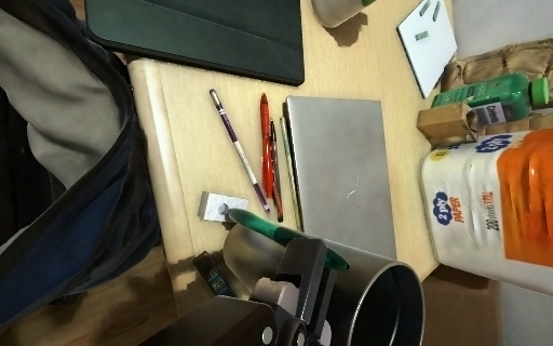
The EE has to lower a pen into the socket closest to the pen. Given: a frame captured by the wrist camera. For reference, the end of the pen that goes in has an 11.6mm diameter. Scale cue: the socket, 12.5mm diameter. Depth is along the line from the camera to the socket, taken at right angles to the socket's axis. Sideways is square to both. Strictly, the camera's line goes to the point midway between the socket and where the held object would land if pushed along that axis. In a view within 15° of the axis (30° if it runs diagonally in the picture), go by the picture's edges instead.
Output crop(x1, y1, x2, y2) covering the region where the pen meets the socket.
crop(180, 150, 290, 260)
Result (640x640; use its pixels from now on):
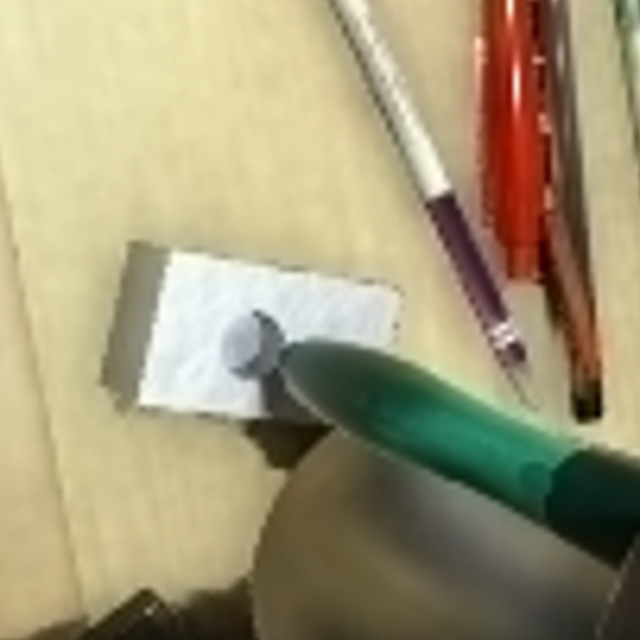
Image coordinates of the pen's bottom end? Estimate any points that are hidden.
[294, 358]
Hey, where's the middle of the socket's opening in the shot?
[252, 345]
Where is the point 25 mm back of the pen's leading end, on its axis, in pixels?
[354, 387]
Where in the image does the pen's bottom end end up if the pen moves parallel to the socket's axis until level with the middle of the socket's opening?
[253, 344]
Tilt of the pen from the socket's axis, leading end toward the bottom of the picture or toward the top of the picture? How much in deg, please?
2.1° up
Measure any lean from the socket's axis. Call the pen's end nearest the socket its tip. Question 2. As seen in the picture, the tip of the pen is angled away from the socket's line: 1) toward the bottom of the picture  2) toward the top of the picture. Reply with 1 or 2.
2
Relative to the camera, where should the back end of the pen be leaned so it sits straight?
Toward the camera
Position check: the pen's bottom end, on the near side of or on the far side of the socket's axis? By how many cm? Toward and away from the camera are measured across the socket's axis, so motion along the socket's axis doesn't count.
0.00 cm
